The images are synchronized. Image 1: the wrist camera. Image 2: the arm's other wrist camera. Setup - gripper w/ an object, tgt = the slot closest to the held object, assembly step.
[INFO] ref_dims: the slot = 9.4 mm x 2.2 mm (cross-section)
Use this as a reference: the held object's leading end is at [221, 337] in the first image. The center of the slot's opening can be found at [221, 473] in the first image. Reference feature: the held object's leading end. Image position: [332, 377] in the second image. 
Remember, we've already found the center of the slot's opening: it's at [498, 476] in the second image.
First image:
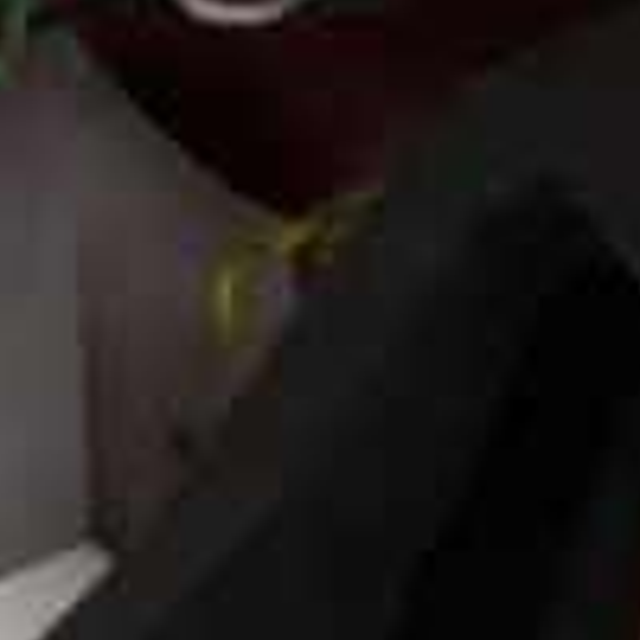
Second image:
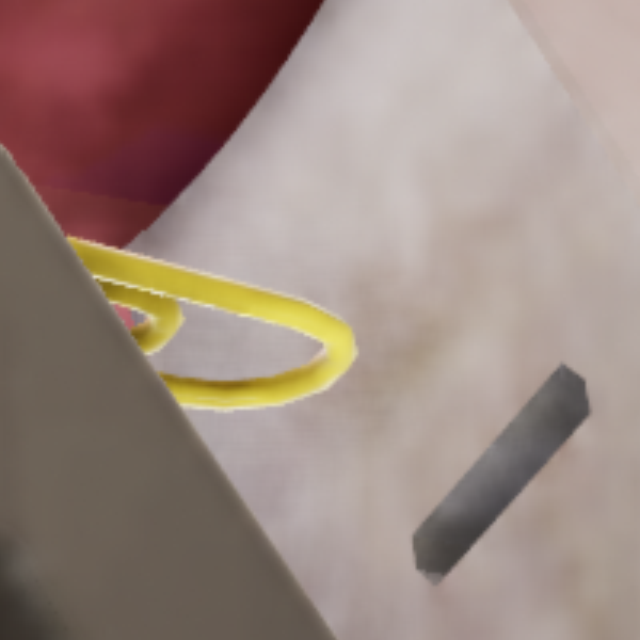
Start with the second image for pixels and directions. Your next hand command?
Roll the object 23 degrees counterclockwise, as seen from its back end. Shift the object 2.0 mm down in the image and 6.4 mm toward the camera. Then slide it straight in.
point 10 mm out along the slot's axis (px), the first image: [385, 404]
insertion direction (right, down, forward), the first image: [-0.85, 0.38, 0.36]
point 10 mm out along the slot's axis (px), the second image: [253, 423]
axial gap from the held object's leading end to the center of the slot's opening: 2.2 mm
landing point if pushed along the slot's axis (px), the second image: [382, 389]
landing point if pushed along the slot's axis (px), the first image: [185, 353]

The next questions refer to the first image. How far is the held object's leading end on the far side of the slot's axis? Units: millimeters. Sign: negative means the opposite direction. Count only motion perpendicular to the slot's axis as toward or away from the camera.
+1.8

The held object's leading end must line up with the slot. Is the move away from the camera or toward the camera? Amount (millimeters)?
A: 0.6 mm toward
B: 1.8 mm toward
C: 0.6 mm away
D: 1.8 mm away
B
